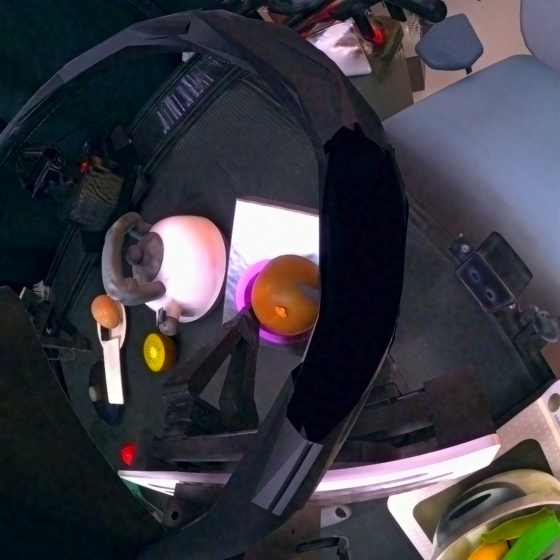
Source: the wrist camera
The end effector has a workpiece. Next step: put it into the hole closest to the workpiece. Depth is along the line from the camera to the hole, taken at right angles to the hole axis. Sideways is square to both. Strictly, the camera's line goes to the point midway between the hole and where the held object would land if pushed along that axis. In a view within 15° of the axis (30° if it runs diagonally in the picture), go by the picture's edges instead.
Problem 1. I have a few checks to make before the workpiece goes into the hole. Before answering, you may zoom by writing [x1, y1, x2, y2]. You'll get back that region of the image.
[200, 190, 390, 380]
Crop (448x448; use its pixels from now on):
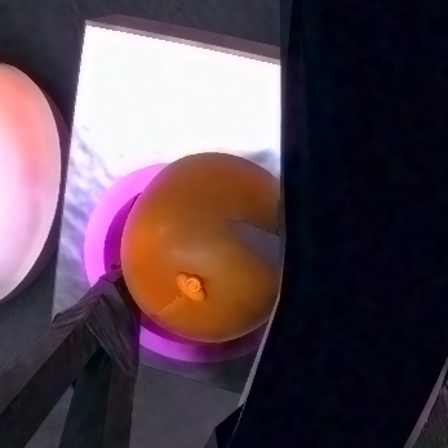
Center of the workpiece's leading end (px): (221, 233)
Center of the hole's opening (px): (188, 268)
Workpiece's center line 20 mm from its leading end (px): (204, 264)
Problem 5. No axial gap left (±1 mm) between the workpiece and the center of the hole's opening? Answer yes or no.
Yes
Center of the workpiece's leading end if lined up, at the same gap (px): (187, 269)
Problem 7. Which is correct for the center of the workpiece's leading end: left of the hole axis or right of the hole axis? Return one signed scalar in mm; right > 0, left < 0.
3.0
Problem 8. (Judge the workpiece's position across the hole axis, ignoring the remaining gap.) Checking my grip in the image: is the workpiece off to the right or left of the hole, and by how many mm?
Right, 3.0 mm
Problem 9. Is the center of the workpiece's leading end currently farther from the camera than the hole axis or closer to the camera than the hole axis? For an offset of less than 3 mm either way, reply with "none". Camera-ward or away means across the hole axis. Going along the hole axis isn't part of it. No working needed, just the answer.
Closer
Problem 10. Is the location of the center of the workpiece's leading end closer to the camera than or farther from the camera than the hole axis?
Closer
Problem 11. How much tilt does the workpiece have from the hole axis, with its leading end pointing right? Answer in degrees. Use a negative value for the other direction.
-0.3
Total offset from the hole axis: 14.9 mm
